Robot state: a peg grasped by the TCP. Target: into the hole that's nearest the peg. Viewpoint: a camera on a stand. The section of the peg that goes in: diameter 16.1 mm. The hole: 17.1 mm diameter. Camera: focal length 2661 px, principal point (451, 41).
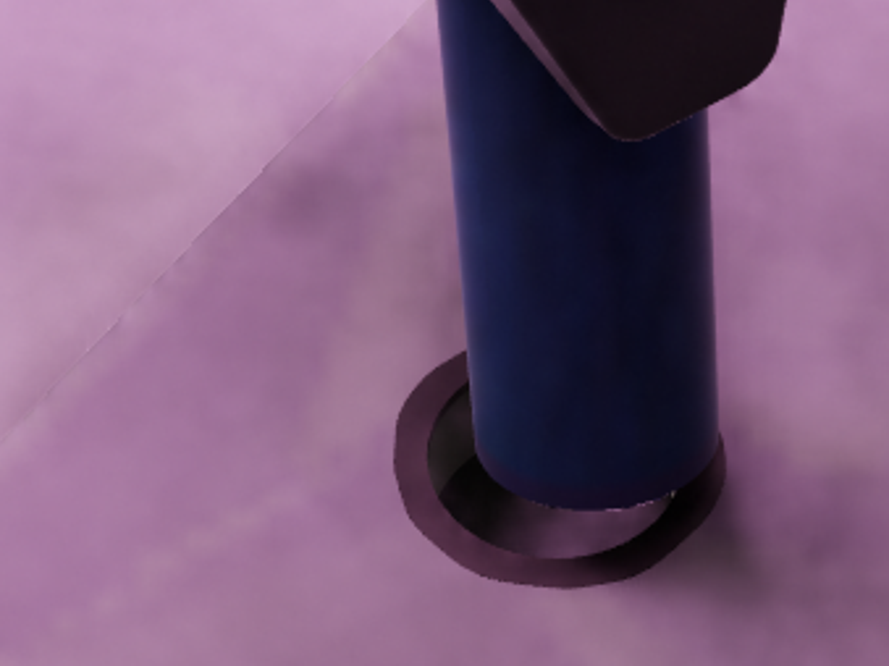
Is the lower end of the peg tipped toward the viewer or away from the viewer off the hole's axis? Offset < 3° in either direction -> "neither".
toward
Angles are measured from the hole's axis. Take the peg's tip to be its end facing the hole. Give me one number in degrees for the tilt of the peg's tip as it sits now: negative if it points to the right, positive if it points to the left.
-3.2°
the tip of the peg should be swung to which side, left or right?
left
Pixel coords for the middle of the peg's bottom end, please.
(597, 439)
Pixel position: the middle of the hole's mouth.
(555, 452)
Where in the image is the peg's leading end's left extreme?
(474, 443)
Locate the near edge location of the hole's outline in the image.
(554, 559)
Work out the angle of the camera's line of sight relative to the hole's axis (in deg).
38.5°
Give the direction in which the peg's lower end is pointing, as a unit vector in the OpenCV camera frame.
[0.08, 0.88, 0.47]
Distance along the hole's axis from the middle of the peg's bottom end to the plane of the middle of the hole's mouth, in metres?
0.0026 m
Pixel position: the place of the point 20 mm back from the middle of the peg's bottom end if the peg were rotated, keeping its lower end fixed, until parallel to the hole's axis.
(599, 230)
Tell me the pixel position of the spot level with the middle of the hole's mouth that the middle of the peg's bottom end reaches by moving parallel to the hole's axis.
(596, 464)
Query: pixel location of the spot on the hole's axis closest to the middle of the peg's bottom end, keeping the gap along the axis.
(555, 427)
